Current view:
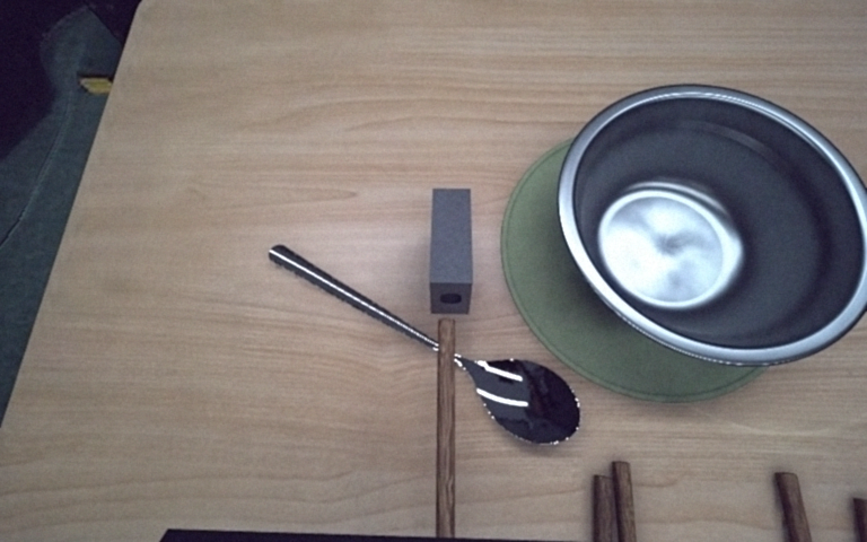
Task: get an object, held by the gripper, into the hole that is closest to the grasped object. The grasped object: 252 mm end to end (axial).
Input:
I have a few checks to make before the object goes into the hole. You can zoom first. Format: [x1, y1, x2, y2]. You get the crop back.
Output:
[370, 270, 500, 400]
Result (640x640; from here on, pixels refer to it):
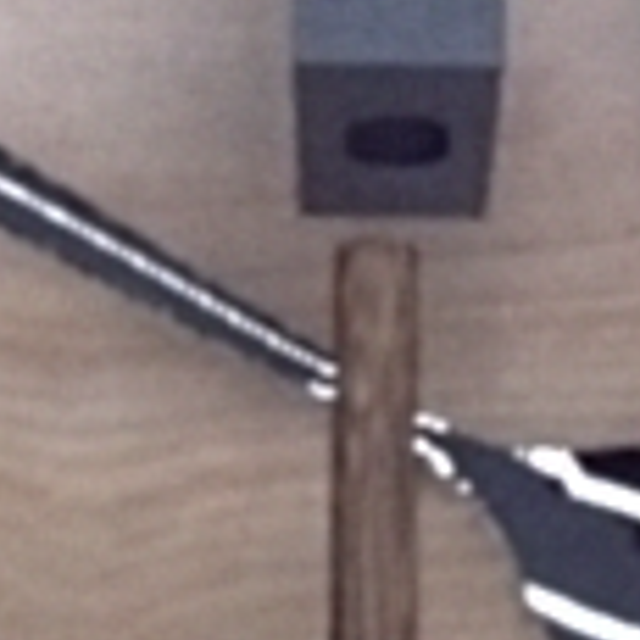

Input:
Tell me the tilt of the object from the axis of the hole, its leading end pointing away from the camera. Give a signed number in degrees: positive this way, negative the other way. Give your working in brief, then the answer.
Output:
If it were straight, the object would be seen about 64° from end-on
It's seen about 70° from end-on
Its tail end leans 70 - 64 = 6° farther from the camera, so its leading end points closer to the camera
=> -6

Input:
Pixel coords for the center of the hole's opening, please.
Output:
x=396, y=142

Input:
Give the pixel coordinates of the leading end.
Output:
x=375, y=248

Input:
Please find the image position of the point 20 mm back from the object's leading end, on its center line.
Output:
x=374, y=480

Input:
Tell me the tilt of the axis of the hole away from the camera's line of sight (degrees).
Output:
61

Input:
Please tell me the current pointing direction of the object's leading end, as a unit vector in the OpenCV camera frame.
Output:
[0.02, -0.89, 0.45]

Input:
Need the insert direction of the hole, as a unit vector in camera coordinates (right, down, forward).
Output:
[0.03, -0.84, 0.54]

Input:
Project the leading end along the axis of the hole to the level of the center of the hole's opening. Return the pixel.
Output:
x=377, y=140

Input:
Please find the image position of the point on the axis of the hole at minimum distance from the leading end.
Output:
x=396, y=249
